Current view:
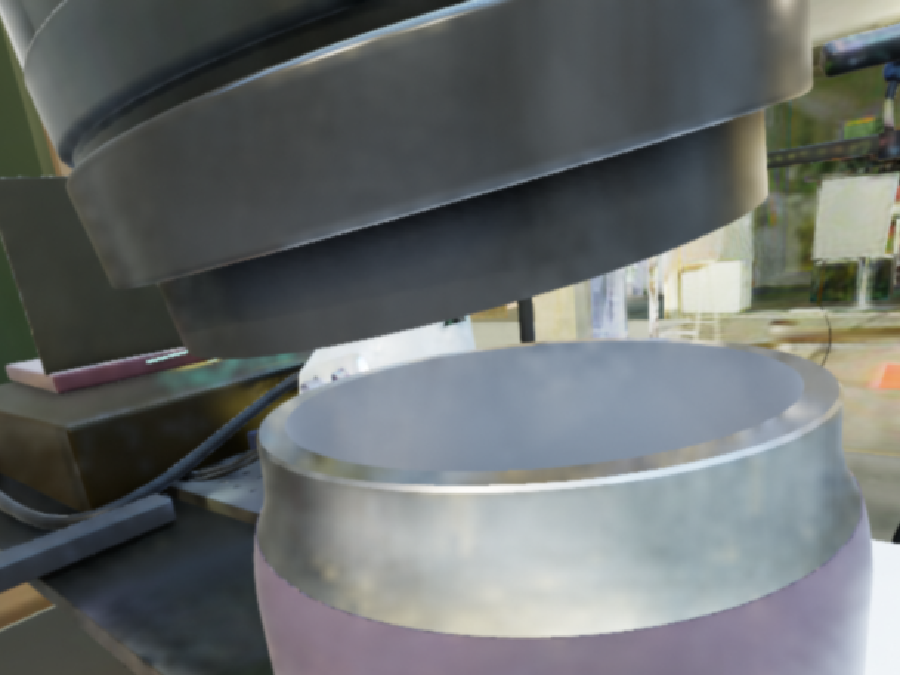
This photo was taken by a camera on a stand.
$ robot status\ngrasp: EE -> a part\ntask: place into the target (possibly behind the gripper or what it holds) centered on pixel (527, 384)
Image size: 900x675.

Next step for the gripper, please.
Tilt the part's back end 8 deg right and 7 deg away from the camera, pivoting on its leading end. Move the part 8 mm right and 7 mm away from the camera. Then guide it straight in.
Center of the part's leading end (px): (460, 257)
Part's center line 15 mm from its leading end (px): (428, 131)
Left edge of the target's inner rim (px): (295, 406)
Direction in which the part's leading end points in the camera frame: [0.26, 0.89, 0.37]
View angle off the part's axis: 83 deg
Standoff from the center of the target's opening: 19 mm
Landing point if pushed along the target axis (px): (475, 401)
